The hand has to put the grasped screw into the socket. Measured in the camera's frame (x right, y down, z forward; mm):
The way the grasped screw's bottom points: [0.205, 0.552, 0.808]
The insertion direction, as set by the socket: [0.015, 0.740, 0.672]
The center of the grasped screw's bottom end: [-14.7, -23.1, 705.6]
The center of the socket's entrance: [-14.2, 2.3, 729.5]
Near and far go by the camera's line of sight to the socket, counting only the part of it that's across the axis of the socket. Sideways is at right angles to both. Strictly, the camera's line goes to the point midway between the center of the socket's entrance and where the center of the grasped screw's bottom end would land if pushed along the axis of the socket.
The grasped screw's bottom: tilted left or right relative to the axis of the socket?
Right

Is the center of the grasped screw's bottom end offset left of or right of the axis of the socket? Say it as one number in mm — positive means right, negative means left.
0.0

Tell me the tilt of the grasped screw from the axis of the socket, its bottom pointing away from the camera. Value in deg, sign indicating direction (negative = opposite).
13

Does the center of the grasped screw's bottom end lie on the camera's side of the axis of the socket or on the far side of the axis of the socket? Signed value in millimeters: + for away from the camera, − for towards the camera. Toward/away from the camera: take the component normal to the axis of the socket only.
-0.6
